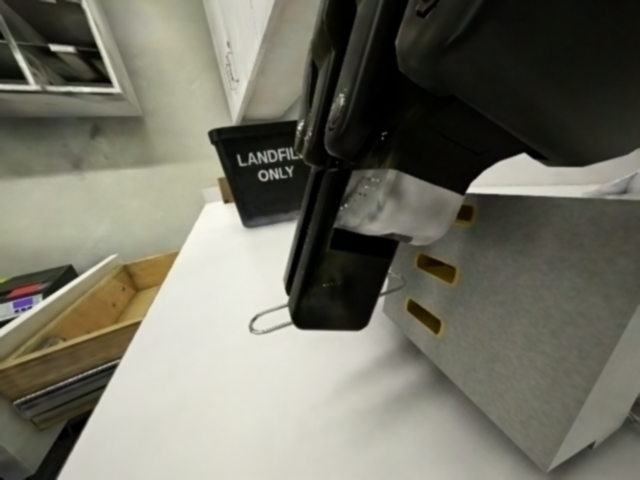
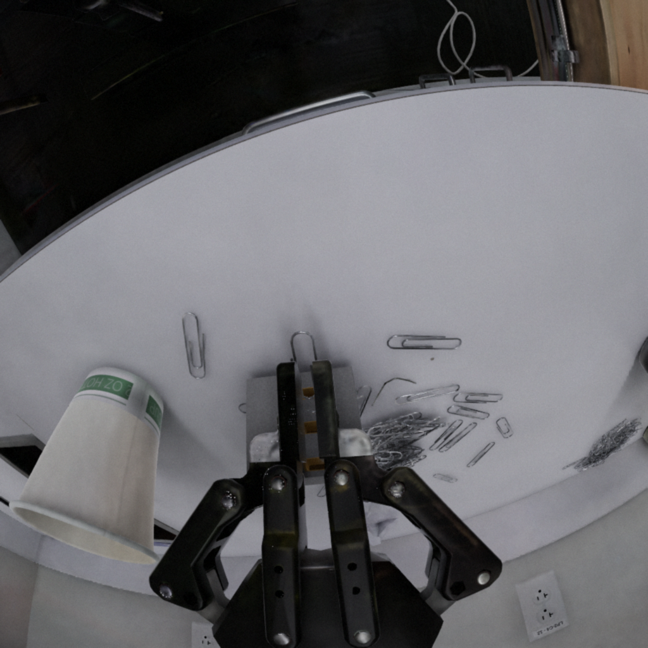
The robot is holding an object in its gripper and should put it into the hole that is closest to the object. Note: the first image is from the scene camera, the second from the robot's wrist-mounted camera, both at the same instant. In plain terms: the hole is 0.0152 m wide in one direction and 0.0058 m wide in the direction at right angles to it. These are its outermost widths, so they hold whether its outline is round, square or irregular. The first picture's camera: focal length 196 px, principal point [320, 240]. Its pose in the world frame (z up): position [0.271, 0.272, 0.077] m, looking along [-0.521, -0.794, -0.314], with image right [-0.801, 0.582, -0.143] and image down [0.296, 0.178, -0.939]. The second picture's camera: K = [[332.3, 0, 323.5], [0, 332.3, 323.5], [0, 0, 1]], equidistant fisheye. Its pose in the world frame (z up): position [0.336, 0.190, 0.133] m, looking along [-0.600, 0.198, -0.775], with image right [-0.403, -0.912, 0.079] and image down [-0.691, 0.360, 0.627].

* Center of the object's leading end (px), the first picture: [402, 276]
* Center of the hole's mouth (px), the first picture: [434, 267]
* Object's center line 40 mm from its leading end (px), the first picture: [281, 317]
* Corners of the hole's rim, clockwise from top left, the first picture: [419, 252], [457, 267], [452, 285], [415, 266]
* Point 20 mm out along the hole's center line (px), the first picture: [385, 269]
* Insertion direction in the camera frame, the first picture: [0.95, 0.01, 0.32]
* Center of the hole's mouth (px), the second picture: [317, 426]
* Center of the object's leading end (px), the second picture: [313, 412]
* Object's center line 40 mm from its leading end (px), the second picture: [302, 349]
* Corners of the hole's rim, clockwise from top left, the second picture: [301, 423], [332, 419], [333, 430], [302, 433]
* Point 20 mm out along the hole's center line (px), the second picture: [313, 412]
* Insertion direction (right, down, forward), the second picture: [0.08, 0.59, 0.80]
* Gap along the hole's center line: 12.9 mm
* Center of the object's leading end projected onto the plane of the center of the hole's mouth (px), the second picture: [316, 421]
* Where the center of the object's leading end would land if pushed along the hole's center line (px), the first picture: [432, 274]
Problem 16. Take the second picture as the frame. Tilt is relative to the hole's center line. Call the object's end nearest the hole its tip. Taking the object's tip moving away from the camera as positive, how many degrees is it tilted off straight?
-15°
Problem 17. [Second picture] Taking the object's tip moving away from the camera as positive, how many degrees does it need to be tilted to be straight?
15°
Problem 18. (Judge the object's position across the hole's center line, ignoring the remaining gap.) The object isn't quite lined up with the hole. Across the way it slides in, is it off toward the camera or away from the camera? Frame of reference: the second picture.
away
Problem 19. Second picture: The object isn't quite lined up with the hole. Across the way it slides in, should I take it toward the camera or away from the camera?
toward
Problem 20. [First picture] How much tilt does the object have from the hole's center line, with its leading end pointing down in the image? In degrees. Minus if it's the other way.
-13
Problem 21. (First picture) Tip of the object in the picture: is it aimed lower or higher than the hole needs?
higher
